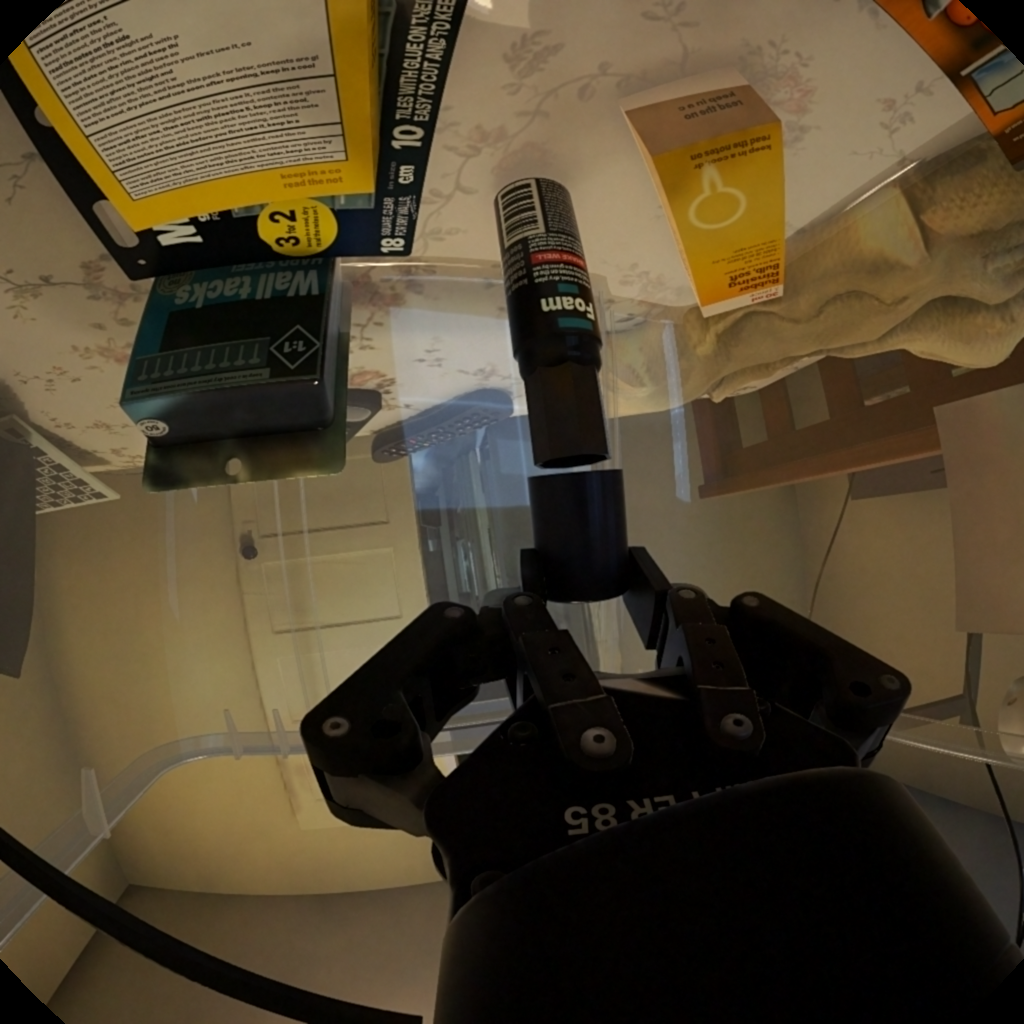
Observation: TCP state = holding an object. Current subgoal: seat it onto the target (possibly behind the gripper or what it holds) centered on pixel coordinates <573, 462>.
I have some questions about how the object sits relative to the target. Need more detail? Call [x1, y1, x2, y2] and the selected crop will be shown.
[470, 420, 690, 640]
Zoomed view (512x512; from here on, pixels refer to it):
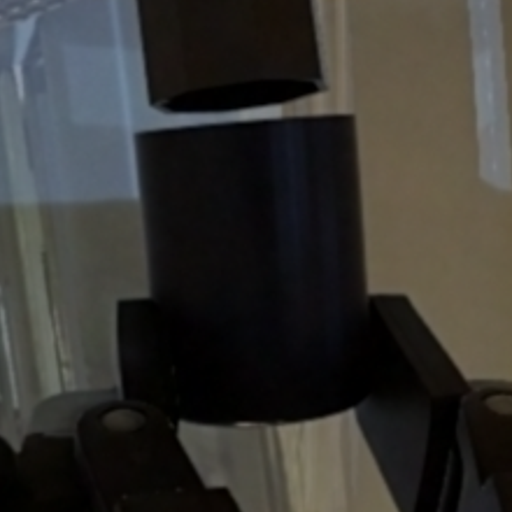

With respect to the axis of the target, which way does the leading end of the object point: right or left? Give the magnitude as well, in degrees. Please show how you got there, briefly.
Leading end at (244, 123)
30 mm back along its center line: (259, 316)
If it were straight, that would be at (267, 317)
The difference has a component of 7.8 px left
At about 6.47 px/mm, that's 7.8 / 6.47 = 1.2 mm
Its tail end leans asin(1.2 / 30) = 2° that way, so its leading end points right
So: Right, 2°

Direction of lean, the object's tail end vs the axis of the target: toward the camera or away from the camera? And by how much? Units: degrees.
Away, 6°
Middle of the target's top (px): (241, 97)
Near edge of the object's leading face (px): (243, 120)
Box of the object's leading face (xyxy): [133, 113, 355, 133]
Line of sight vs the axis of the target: 81°
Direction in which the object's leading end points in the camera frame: [-0.09, -1.00, -0.05]
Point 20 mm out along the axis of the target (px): (257, 225)
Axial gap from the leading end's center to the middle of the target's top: 4.2 mm
